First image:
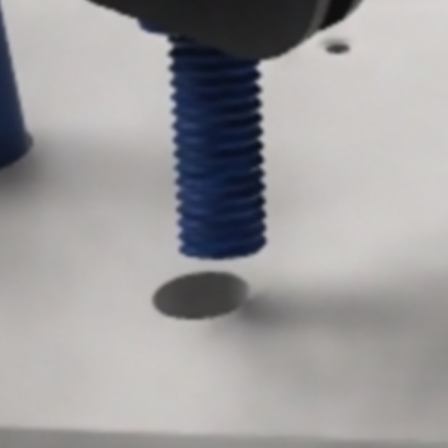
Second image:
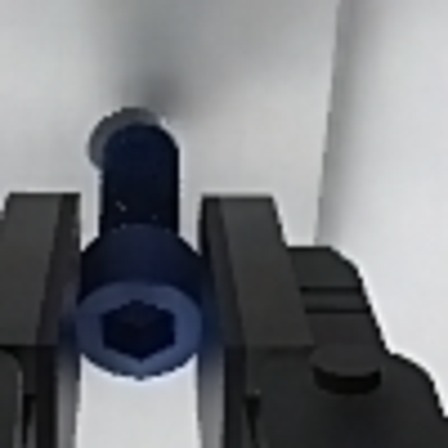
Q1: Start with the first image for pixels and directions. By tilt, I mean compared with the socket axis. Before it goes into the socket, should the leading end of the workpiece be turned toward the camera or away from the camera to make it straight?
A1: away

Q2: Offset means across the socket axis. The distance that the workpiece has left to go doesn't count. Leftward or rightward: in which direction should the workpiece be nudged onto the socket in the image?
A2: Leftward

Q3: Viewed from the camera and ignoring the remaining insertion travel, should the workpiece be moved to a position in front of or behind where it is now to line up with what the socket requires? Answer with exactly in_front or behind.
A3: behind

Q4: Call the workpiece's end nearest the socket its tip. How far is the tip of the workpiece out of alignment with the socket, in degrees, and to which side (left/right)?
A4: 5 degrees, left
